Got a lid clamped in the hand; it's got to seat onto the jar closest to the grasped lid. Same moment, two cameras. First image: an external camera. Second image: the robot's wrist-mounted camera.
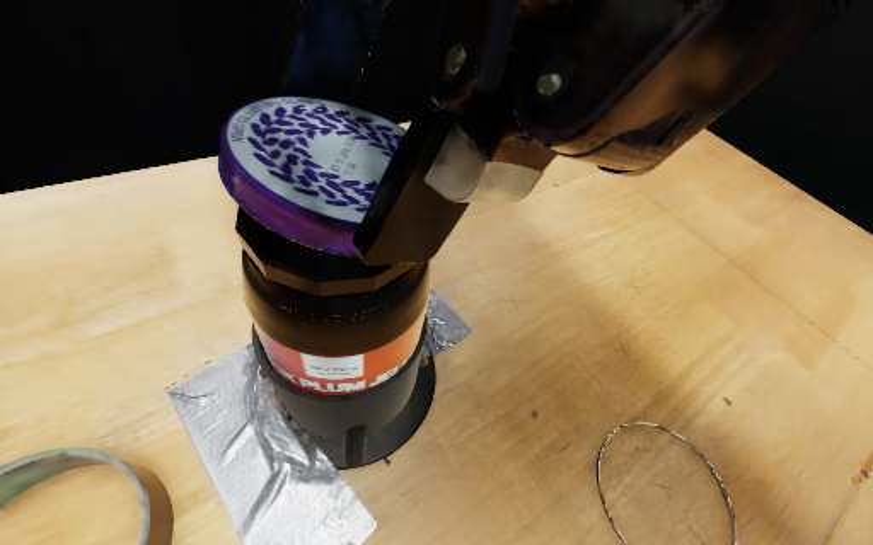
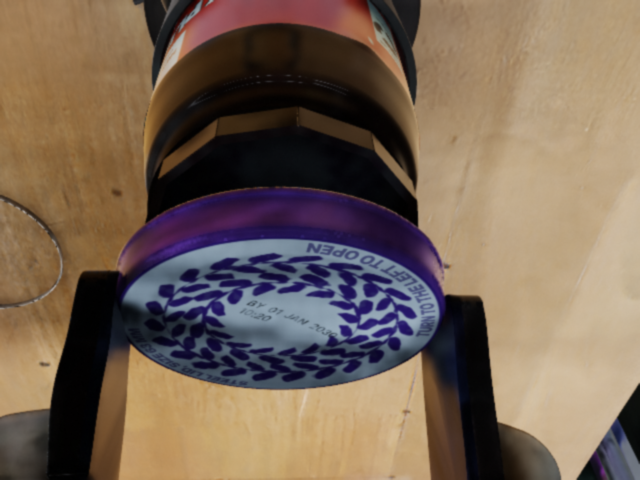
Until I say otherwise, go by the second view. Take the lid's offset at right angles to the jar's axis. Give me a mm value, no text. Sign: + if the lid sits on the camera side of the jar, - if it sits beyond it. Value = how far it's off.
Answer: -3
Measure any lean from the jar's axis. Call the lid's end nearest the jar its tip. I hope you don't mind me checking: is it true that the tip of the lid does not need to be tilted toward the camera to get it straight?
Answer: Yes
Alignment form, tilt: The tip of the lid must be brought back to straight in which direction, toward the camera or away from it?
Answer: The tip must be brought back 14° away from the camera.
